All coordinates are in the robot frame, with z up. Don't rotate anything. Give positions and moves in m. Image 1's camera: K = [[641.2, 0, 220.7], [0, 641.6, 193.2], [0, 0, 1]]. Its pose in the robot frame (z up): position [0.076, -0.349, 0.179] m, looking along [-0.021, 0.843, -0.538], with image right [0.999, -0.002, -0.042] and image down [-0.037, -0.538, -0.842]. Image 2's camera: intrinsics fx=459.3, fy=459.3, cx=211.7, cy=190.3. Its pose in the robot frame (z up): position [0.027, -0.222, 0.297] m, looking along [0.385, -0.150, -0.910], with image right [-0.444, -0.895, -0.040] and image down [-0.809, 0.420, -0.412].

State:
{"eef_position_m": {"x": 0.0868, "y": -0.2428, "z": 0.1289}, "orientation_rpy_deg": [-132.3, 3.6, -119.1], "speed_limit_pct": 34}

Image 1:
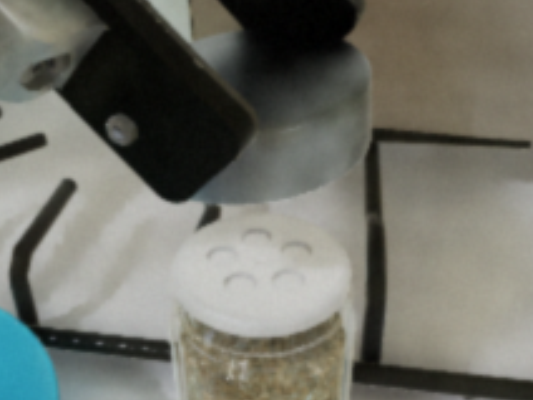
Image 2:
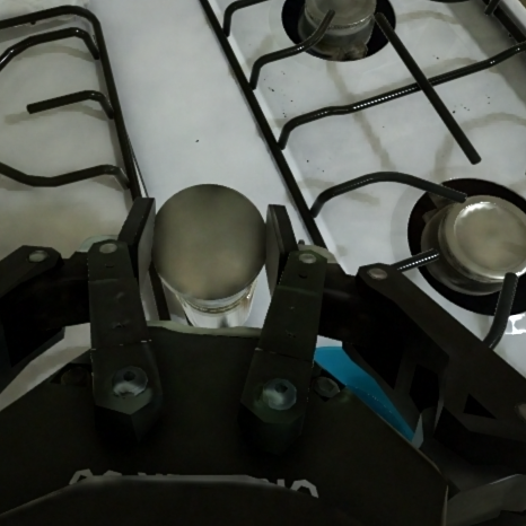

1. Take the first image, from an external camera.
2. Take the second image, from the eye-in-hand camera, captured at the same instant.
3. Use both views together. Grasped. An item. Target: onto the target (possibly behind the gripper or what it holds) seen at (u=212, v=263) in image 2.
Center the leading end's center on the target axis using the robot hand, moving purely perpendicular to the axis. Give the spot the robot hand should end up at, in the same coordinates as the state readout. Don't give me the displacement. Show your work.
Now at {"x": 0.0868, "y": -0.2428, "z": 0.1289}
Move by {"x": 0.0011, "y": -0.0012, "z": 0.0000}
x: 0.0868 + 0.0011 = 0.0879
y: -0.2428 - 0.0012 = -0.2440
z: 0.1289 + 0.0000 = 0.1289
Answer: {"x": 0.0879, "y": -0.2440, "z": 0.1289}

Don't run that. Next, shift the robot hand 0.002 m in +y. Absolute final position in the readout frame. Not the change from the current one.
{"x": 0.0868, "y": -0.2408, "z": 0.1289}
